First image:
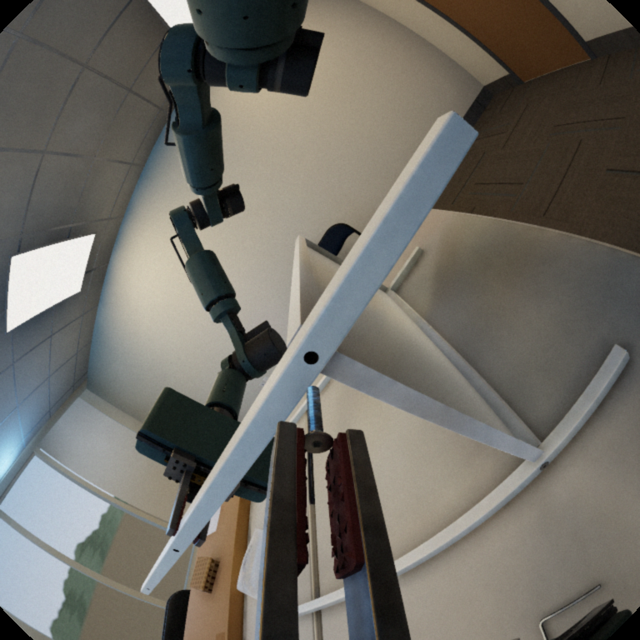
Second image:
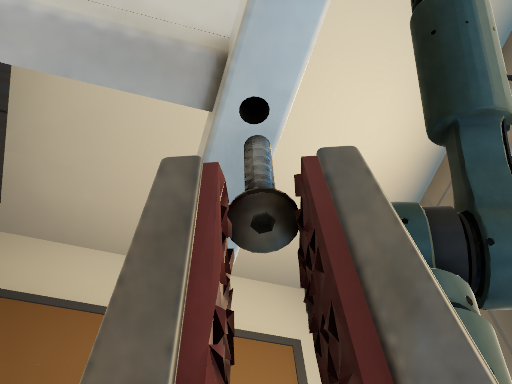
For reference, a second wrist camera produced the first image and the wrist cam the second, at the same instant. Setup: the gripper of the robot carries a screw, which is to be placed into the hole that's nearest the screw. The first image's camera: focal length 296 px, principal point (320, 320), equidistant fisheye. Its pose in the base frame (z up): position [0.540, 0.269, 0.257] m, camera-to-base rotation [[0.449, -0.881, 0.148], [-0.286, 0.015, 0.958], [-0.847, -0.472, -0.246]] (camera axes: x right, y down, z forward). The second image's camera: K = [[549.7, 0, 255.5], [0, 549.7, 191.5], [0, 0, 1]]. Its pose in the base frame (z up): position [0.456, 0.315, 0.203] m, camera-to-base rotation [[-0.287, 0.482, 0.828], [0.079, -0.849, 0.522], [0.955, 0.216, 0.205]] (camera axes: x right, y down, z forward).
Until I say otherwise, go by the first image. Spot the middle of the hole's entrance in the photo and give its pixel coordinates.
(311, 357)
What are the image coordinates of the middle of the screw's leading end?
(312, 389)
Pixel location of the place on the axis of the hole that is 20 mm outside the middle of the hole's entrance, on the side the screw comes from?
(313, 384)
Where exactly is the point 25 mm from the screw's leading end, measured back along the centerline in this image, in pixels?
(316, 442)
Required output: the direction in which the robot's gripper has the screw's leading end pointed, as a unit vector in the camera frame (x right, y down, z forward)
[-0.06, -0.46, 0.89]
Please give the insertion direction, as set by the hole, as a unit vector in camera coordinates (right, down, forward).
[-0.07, -0.36, 0.93]
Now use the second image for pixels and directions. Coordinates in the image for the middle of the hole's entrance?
(254, 110)
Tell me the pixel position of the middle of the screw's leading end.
(257, 146)
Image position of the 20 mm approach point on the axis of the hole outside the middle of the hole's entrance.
(259, 160)
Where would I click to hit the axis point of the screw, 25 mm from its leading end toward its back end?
(262, 220)
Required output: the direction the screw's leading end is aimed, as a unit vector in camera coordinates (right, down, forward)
[-0.03, -0.48, 0.88]
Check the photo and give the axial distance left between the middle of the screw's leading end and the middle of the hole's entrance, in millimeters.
20 mm
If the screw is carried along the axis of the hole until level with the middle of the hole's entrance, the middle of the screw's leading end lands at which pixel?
(252, 98)
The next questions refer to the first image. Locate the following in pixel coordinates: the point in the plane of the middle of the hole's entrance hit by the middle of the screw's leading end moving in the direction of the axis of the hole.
(310, 363)
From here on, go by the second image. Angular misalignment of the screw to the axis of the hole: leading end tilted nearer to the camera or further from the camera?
Further
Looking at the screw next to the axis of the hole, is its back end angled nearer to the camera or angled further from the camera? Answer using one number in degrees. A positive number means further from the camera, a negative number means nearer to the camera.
-6
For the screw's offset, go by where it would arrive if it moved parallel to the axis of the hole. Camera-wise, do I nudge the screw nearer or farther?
farther
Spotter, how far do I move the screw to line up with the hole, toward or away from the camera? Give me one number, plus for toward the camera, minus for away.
-3 mm
